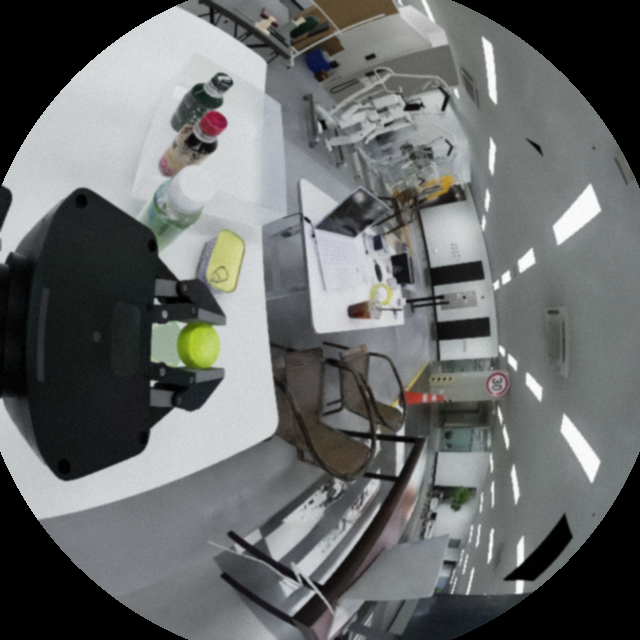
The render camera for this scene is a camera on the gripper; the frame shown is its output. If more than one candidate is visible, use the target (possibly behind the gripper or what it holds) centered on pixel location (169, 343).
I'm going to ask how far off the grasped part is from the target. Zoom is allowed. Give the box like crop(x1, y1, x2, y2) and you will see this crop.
crop(160, 290, 270, 400)
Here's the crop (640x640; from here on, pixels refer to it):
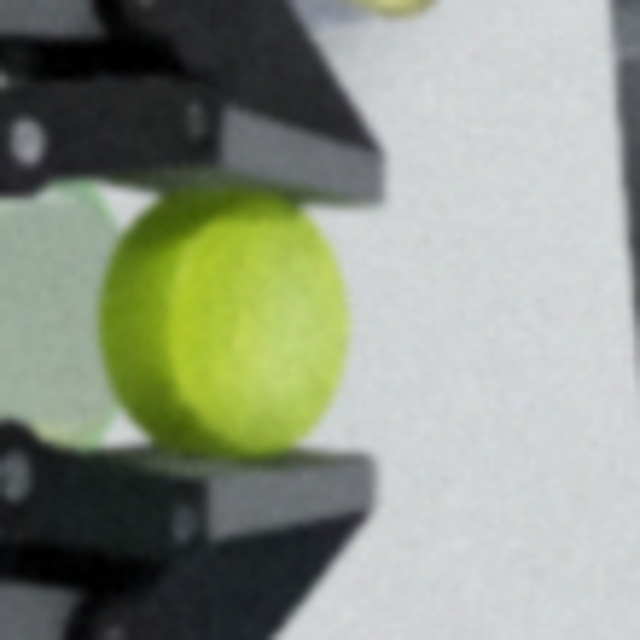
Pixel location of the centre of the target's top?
(55, 312)
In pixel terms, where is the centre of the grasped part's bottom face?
(200, 322)
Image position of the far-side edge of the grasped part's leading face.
(291, 317)
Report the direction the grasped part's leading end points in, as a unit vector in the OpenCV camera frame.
[-0.95, 0.05, 0.32]
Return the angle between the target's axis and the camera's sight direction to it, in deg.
20.1°
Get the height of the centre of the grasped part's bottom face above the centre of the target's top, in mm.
8.7 mm
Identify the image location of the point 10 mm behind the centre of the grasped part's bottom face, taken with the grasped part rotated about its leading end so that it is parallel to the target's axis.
(238, 321)
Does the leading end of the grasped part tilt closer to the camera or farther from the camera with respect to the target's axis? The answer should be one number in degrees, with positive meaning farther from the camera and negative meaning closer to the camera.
-14.7
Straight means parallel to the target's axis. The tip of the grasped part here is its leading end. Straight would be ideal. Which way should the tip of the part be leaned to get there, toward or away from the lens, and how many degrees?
Away from the lens, 14.7°
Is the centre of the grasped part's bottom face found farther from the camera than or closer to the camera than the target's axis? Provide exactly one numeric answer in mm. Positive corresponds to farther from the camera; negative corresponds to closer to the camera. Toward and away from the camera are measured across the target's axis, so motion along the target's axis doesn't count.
15.3
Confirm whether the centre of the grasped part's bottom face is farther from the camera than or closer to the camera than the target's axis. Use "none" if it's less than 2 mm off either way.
farther
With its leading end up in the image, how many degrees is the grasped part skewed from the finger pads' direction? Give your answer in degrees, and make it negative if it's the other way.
-0.9
